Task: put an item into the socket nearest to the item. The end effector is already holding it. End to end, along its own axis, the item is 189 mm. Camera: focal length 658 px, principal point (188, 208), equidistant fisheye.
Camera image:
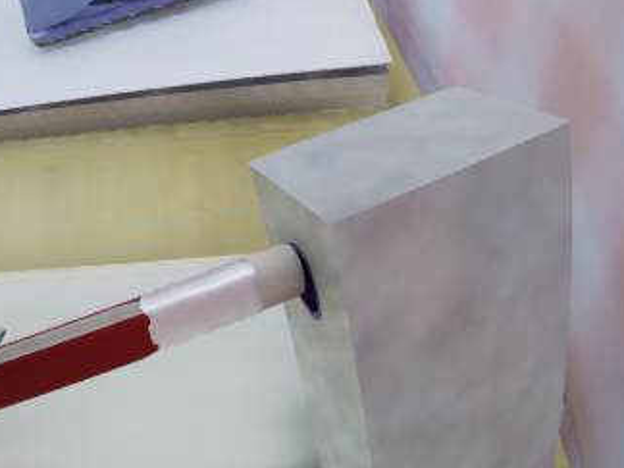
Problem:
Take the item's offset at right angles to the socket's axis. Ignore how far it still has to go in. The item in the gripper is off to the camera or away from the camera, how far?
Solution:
To the camera, 1.9 mm.

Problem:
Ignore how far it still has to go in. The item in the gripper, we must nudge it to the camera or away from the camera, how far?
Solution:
Away from the camera, 1.9 mm.

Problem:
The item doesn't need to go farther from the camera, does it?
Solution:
Yes, it does.

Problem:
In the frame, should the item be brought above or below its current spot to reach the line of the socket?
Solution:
Below

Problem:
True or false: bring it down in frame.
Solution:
True
